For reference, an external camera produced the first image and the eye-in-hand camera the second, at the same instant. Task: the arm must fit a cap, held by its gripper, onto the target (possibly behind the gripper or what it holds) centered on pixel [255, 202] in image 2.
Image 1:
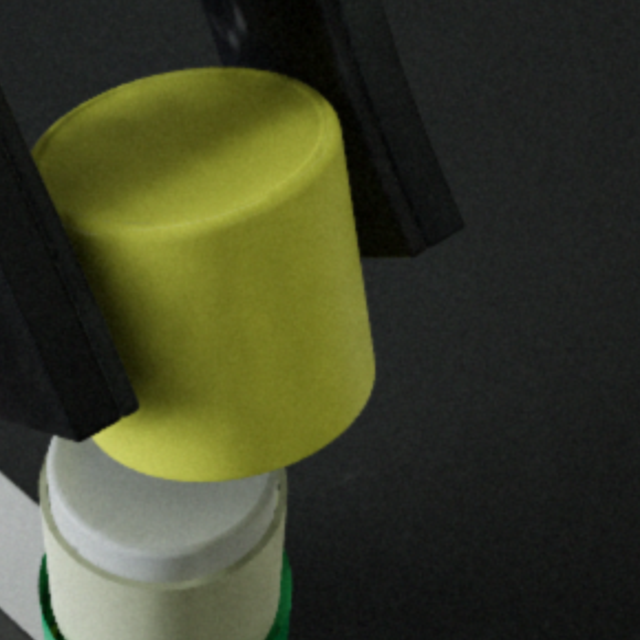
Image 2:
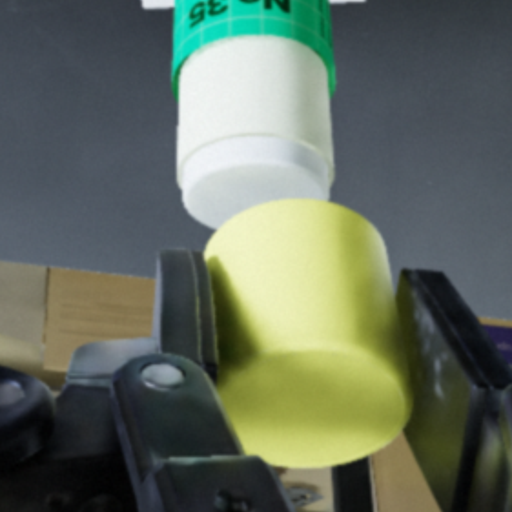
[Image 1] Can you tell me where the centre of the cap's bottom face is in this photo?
(226, 382)

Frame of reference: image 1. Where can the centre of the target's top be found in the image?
(162, 456)

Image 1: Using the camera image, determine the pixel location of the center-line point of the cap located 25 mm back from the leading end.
(185, 177)

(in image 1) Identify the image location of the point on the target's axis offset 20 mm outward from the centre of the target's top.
(160, 334)

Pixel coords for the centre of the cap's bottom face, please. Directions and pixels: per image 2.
(294, 264)

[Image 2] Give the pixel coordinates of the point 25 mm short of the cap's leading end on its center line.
(306, 389)

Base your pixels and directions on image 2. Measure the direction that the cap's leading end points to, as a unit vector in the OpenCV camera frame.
[0.03, -0.62, 0.78]

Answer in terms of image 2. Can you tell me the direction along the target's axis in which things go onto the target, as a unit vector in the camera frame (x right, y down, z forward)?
[0.04, -0.81, 0.58]

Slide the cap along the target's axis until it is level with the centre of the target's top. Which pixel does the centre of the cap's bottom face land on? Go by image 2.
(291, 211)

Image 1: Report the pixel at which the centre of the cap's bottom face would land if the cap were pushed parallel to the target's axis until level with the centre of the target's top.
(225, 441)

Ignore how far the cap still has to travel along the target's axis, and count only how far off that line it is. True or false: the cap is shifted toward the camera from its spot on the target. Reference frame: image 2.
False

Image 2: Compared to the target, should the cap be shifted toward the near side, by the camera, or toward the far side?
Toward the near side, 3.5 mm.

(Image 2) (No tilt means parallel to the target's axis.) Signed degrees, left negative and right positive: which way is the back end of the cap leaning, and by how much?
+2°

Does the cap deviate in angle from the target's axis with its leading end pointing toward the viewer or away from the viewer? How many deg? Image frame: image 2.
Away, 16°

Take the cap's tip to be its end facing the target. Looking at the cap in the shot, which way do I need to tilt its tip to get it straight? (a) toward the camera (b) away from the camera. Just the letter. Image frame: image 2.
a

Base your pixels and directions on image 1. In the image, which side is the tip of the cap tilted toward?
Right

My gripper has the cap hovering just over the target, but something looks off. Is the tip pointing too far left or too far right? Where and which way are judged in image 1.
Too far right.
